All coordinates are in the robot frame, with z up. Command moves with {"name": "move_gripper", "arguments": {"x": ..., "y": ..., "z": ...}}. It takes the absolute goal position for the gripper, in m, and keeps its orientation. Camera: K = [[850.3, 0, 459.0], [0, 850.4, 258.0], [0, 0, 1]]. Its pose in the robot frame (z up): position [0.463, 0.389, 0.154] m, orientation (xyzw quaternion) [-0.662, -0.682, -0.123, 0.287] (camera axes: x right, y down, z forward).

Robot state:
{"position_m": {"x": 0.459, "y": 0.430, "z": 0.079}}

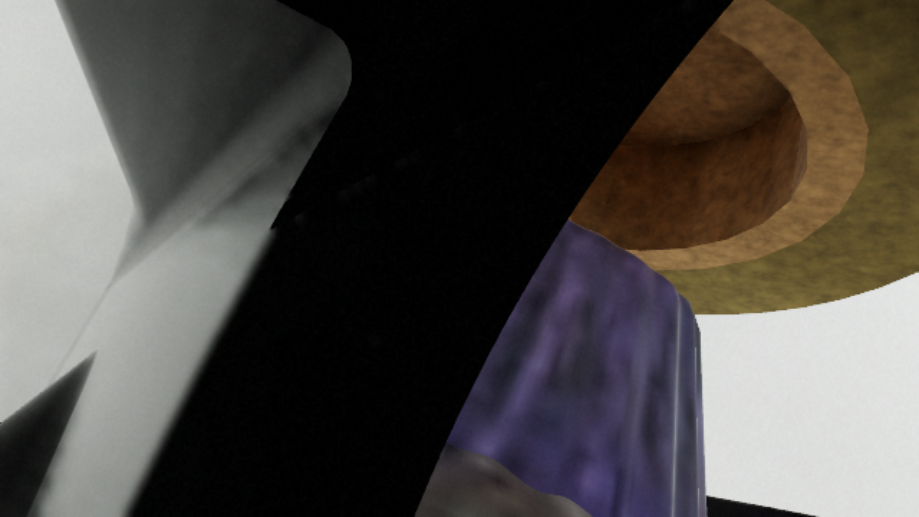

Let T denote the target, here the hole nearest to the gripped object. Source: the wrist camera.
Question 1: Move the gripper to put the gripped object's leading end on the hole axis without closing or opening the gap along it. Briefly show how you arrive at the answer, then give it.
Now at {"x": 0.459, "y": 0.430, "z": 0.079}
Move by {"x": 0.001, "y": 0.001, "z": -0.002}
x: 0.459 + 0.001 = 0.460
y: 0.430 + 0.001 = 0.431
z: 0.079 - 0.002 = 0.077
So: {"name": "move_gripper", "arguments": {"x": 0.460, "y": 0.431, "z": 0.077}}
